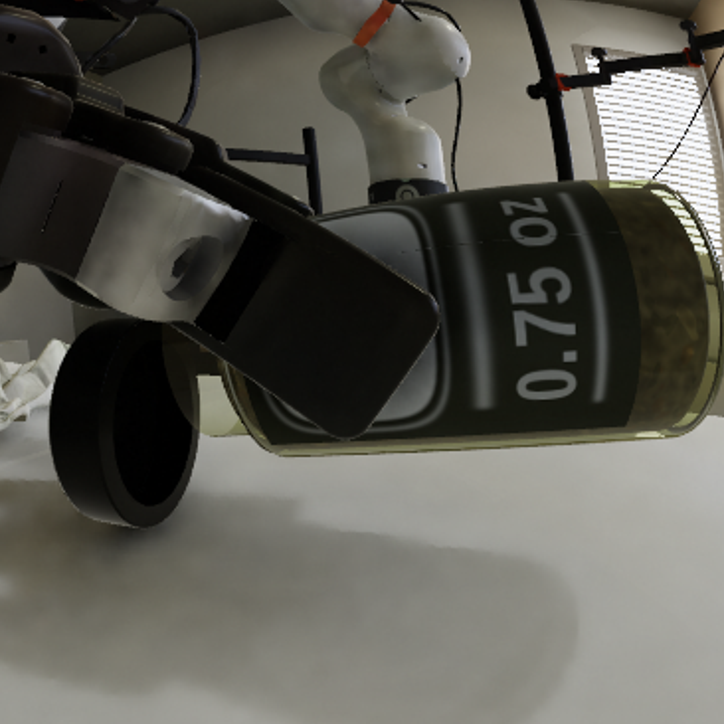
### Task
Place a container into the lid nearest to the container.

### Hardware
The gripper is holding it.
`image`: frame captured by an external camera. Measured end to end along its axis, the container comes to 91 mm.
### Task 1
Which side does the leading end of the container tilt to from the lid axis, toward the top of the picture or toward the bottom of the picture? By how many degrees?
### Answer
7° down
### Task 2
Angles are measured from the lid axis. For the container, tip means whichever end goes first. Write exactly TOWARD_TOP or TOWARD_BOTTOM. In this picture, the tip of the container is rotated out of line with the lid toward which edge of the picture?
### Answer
TOWARD_BOTTOM
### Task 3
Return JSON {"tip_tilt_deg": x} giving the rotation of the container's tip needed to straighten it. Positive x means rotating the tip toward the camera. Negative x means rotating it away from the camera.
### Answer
{"tip_tilt_deg": 8}
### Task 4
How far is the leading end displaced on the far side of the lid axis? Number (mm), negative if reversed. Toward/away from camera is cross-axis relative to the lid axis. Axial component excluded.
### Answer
2.3
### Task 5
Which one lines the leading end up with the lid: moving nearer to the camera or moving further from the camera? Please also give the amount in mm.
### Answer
2.3 mm nearer
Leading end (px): [211, 352]
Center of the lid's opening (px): [159, 422]
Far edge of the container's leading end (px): [247, 357]
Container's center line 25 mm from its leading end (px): [330, 335]
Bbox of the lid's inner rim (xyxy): [113, 339, 193, 505]
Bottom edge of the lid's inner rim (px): [158, 504]
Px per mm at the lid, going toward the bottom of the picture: 4.8
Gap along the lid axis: 10.4 mm
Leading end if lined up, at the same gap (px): [205, 425]
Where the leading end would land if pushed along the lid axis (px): [165, 352]
